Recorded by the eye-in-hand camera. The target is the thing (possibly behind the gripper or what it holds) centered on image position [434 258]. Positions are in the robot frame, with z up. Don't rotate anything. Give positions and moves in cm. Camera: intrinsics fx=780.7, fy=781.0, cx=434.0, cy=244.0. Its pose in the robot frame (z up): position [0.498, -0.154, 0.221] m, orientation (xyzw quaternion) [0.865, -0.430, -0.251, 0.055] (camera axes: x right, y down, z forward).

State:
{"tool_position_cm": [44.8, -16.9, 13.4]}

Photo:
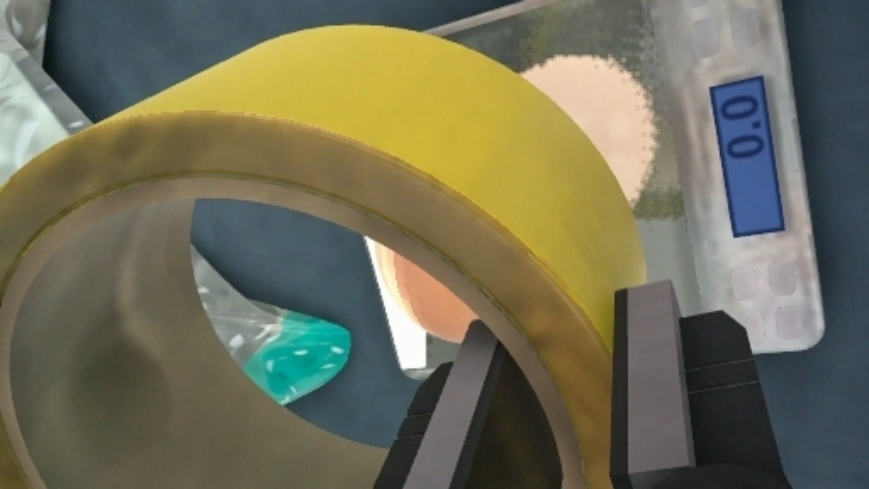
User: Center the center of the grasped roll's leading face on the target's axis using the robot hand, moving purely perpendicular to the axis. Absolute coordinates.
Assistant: [44.6, -17.1, 13.4]
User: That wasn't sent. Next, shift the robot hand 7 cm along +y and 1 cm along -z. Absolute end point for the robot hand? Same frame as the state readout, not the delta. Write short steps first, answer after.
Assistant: Now at [44.8, -16.9, 13.4]
Move by [0.0, 7.0, -1.0]
x: 44.8 + 0.0 = 44.8
y: -16.9 + 7.0 = -9.9
z: 13.4 - 1.0 = 12.4
=> [44.8, -9.9, 12.4]
